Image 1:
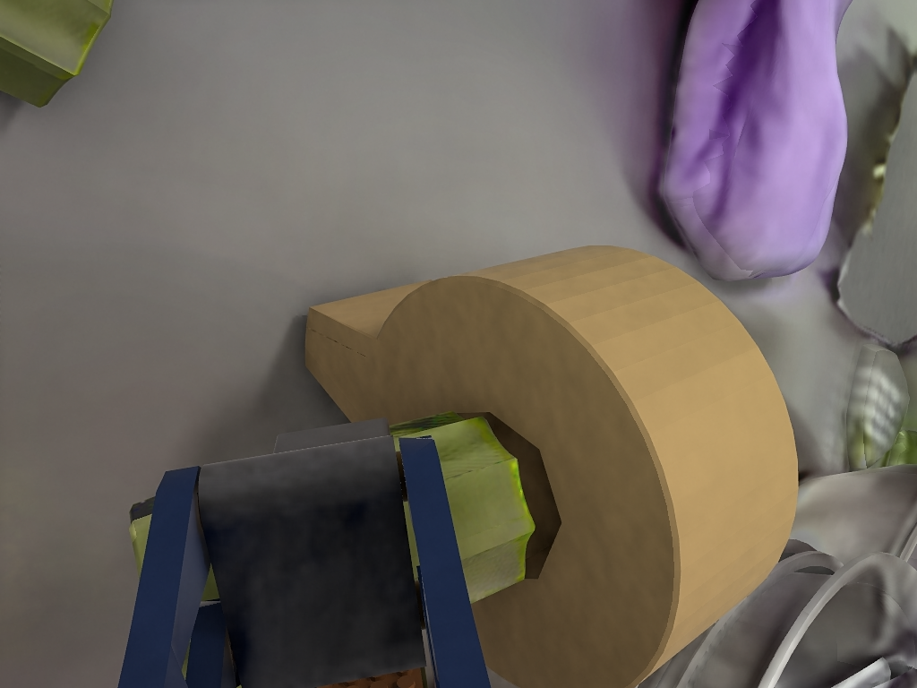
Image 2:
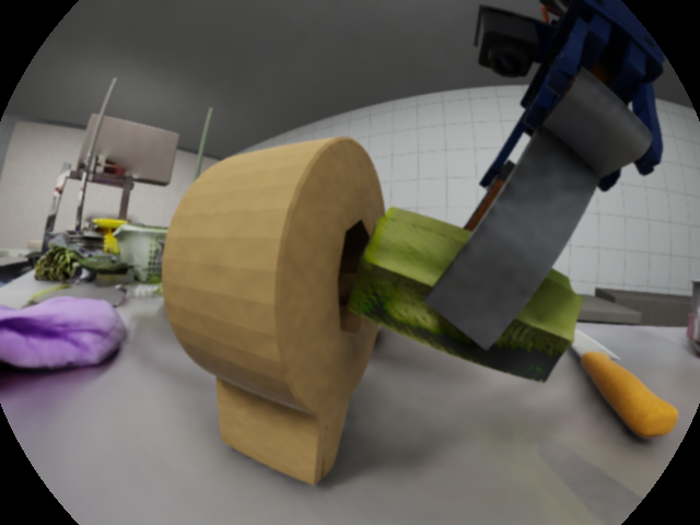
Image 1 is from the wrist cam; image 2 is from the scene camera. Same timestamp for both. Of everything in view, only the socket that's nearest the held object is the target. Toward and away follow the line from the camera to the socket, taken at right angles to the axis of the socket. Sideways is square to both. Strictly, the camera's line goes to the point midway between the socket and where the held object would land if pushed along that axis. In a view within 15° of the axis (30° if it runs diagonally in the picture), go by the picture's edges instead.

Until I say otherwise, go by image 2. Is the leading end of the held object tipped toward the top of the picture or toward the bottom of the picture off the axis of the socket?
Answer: up
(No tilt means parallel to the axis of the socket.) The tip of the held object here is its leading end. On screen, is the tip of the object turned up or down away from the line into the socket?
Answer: up
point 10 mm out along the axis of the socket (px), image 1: [456, 508]
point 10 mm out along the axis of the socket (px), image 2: [385, 281]
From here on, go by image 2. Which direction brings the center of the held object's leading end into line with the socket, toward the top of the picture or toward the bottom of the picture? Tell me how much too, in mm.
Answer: down, 6.7 mm
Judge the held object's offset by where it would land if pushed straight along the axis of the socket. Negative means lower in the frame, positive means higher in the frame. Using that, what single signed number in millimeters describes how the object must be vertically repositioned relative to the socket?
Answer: -6.7 mm
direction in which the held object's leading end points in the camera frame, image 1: [0.90, -0.23, 0.37]
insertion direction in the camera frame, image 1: [0.75, -0.22, 0.63]
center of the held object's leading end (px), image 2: [370, 260]
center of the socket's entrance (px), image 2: [358, 278]
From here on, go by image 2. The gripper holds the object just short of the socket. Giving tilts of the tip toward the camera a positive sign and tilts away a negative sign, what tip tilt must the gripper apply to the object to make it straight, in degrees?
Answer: -6°
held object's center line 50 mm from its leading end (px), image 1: [260, 568]
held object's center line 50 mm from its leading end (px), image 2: [505, 313]
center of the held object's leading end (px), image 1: [492, 490]
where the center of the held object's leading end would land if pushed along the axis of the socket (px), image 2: [354, 259]
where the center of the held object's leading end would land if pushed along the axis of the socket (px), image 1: [510, 481]
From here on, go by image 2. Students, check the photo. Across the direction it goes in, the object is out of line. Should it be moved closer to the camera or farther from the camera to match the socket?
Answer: Farther
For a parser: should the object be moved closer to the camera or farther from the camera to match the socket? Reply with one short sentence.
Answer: It should be moved farther from the camera.
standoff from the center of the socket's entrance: 5.6 mm
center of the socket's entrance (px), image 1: [489, 492]
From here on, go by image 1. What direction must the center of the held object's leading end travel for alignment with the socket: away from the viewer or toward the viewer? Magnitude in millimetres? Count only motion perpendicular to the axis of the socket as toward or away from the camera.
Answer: away, 8.8 mm
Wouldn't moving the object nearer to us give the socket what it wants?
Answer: No
